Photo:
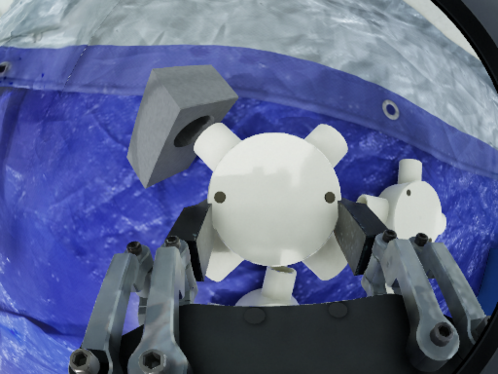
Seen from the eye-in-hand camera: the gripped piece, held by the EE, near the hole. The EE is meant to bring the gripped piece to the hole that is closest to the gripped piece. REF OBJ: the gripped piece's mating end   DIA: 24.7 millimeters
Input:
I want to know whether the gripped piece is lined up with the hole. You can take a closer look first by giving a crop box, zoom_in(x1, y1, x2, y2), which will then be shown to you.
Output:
zoom_in(110, 70, 340, 300)
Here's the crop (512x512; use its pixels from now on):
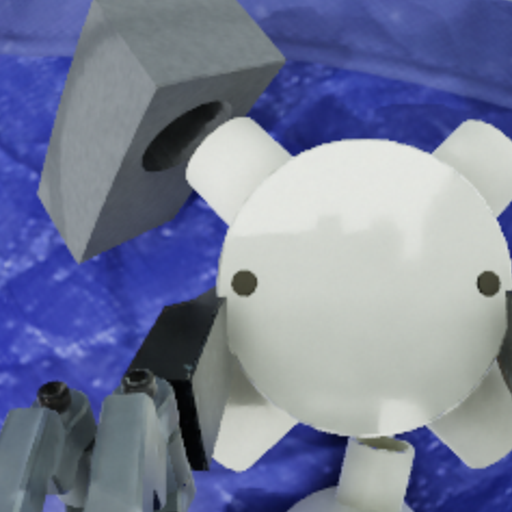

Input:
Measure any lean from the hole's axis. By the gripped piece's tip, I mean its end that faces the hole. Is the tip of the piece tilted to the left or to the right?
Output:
The tip is tilted to the left.

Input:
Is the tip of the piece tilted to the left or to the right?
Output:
The tip is tilted to the left.
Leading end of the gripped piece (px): (219, 150)
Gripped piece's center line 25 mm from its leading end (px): (281, 211)
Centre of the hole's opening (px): (187, 137)

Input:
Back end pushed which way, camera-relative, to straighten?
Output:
Away from the camera.

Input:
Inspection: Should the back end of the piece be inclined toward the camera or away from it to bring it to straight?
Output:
The back end should be inclined 4° away from the camera.
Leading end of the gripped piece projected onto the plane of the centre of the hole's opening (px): (203, 128)

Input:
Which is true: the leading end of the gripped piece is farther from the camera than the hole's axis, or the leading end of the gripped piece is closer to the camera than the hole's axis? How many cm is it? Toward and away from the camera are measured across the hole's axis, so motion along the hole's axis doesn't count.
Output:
0.2 cm farther
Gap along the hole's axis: 0.8 cm
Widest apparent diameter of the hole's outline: 107 px
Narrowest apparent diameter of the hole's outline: 40 px
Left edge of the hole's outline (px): (144, 170)
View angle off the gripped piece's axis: 67°
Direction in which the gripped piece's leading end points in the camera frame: [-0.70, -0.70, 0.12]
